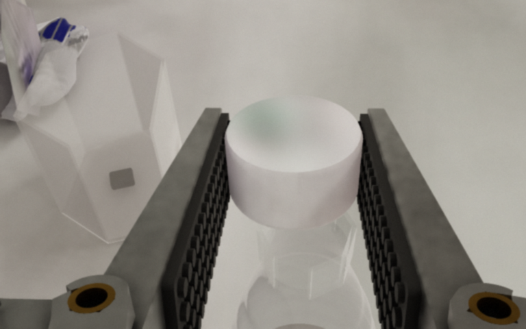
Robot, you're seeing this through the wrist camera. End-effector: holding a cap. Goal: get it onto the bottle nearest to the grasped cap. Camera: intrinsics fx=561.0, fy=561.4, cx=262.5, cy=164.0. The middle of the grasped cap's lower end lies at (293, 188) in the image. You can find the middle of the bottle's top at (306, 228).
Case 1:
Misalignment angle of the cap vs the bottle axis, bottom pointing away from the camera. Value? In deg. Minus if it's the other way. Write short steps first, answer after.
Bottom at (293, 188)
10 mm back along its center line: (293, 158)
If it were straight, that would be at (293, 163)
The difference has a component of 5.4 px away from the camera
At about 3.0 px/mm, that's 5.4 / 3.0 = 1.8 mm
Its top leans asin(1.8 / 10) = 10° that way, so its bottom points towards the camera
=> -10
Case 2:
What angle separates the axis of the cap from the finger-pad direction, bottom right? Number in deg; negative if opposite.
0
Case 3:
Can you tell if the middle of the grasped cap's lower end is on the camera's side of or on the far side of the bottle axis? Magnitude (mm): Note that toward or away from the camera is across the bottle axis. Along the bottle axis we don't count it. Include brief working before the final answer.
Bottom at (293, 188), bottle at (306, 228)
Gap along the axis ≈ 15.9 mm
Pushed straight on, it lands at (292, 224)
Its miss has a component of 3.6 px away from the camera
Scale that way ≈ 2.93 px/mm
Offset = 3.6 / 2.93 = 1.2 mm
=> far side, 1.2 mm
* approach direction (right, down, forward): [0.03, 0.66, 0.75]
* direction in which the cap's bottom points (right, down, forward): [0.03, 0.79, 0.62]
